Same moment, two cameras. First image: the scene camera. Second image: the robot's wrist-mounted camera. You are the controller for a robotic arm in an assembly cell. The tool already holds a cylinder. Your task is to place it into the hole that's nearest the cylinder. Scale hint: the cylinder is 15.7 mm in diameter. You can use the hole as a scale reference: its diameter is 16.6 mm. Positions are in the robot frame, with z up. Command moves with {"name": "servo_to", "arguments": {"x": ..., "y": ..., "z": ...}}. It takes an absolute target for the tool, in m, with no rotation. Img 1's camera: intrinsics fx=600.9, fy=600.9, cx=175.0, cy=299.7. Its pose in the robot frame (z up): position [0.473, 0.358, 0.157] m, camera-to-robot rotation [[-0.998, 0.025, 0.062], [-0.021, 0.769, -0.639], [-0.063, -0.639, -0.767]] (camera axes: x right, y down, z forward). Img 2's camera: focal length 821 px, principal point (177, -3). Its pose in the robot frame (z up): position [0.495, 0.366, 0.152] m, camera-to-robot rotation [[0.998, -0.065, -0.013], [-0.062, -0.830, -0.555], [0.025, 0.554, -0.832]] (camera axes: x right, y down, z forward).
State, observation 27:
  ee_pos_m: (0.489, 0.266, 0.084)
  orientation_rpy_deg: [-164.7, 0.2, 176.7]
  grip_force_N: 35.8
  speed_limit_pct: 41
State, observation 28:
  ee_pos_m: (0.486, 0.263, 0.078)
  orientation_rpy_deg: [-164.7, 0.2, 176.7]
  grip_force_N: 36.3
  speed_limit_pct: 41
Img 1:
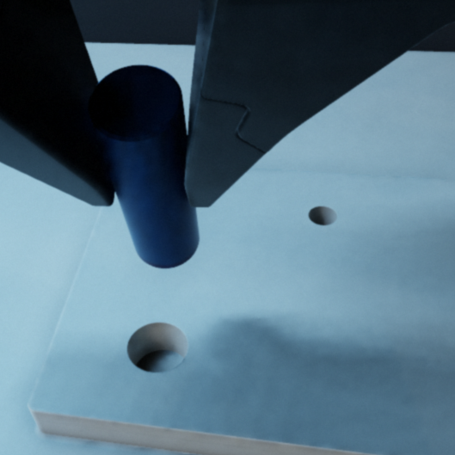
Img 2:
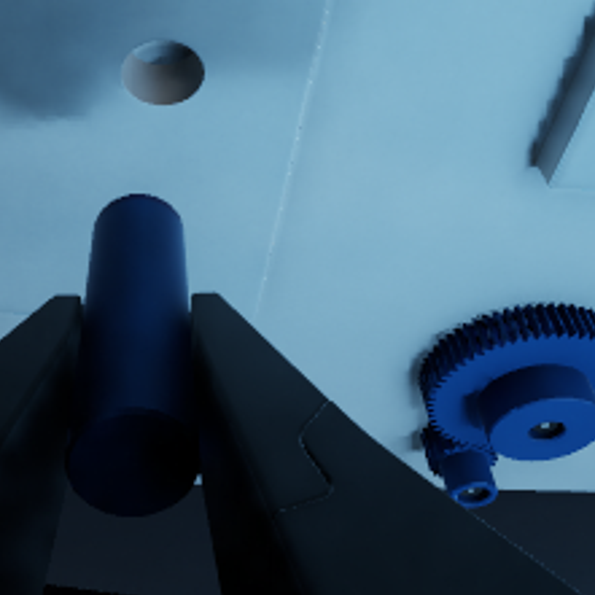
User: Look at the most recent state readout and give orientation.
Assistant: [-164.7, 0.2, 176.7]
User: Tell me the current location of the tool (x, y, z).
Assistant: (0.486, 0.263, 0.078)
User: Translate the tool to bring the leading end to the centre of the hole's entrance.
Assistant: {"name": "servo_to", "arguments": {"x": 0.491, "y": 0.269, "z": 0.043}}
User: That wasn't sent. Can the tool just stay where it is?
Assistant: {"name": "servo_to", "arguments": {"x": 0.486, "y": 0.263, "z": 0.078}}
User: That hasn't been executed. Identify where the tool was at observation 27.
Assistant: (0.489, 0.266, 0.084)
